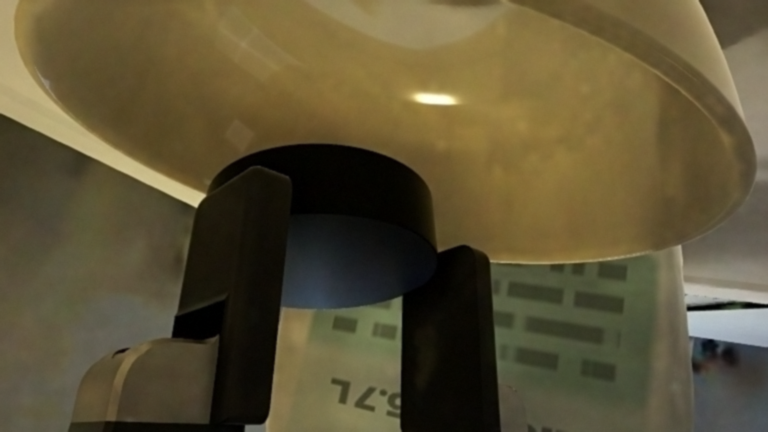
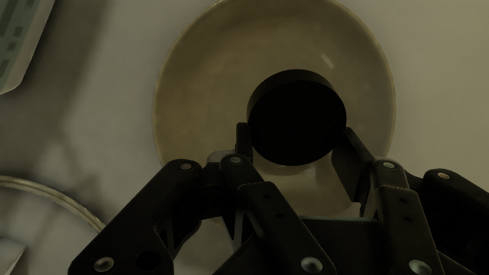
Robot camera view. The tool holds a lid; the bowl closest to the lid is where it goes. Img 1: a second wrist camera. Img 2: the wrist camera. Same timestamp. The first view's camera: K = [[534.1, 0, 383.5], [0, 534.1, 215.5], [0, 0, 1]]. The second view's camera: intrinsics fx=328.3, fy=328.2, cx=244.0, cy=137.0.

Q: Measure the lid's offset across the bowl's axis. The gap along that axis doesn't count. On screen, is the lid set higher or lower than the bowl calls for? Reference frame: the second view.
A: higher
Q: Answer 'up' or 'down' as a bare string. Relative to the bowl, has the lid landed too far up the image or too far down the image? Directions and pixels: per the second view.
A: up
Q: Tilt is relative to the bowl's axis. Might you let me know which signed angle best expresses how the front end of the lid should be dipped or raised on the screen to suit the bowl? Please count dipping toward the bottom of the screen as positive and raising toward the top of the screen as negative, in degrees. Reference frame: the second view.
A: +19.8°
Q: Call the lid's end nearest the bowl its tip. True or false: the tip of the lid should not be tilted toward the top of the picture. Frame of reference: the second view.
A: True
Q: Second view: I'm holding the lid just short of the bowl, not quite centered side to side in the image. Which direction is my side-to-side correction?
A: Leftward.
